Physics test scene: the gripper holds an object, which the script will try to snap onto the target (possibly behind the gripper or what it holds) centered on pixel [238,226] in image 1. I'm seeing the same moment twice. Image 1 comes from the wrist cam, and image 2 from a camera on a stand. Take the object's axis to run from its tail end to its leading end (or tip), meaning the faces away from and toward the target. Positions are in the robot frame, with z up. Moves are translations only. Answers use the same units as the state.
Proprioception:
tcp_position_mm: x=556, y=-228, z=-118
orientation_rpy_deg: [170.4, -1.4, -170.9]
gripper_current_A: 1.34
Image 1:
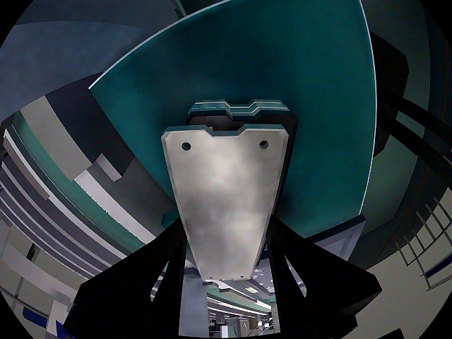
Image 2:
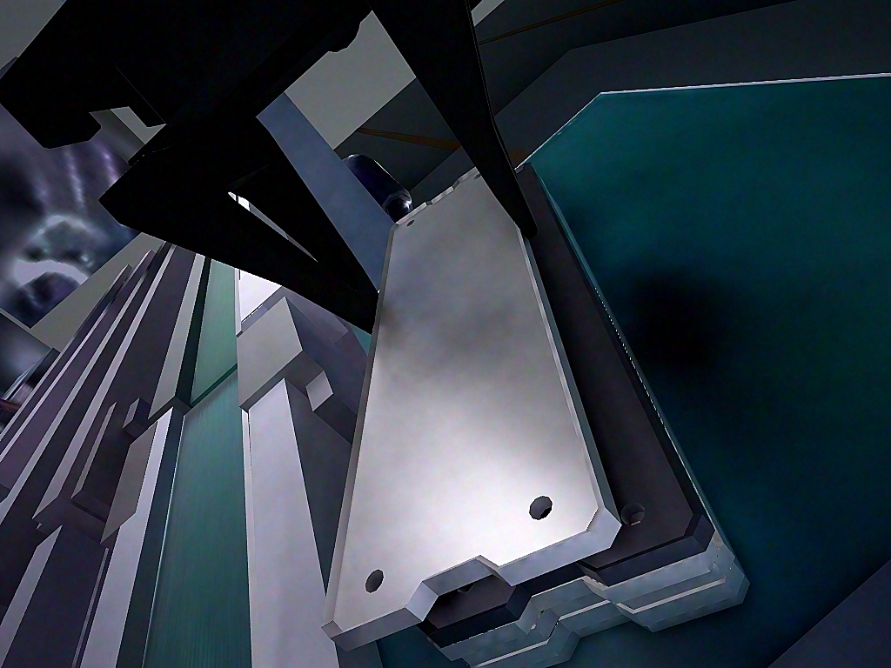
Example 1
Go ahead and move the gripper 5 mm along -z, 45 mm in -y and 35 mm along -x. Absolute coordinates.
x=521, y=-273, z=-123
